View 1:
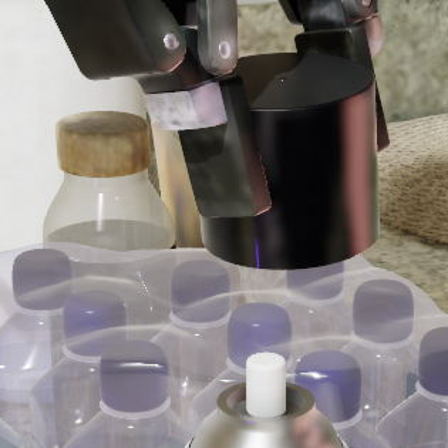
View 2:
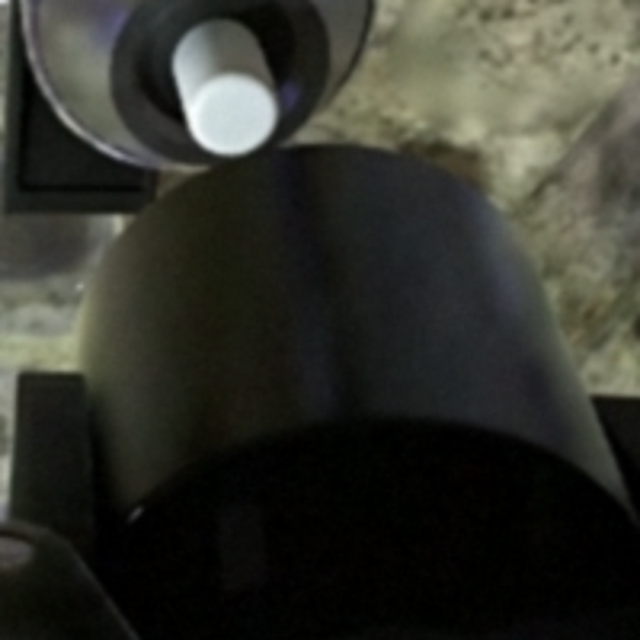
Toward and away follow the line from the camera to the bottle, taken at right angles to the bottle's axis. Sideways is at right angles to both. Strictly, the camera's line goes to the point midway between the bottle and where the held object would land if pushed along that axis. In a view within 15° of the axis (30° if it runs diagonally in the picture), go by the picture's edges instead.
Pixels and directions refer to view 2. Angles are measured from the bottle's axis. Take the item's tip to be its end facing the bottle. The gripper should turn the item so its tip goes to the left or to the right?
So the tip goes to the left.
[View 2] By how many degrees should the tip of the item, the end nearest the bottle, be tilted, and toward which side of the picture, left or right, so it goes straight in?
4° to the left
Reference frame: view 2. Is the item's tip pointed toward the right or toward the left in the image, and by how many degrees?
Toward the right, 4°
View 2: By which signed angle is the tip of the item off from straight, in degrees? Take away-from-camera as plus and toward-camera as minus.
+2°
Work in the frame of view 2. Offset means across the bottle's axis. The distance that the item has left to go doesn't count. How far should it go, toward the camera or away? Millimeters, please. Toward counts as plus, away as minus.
+8 mm
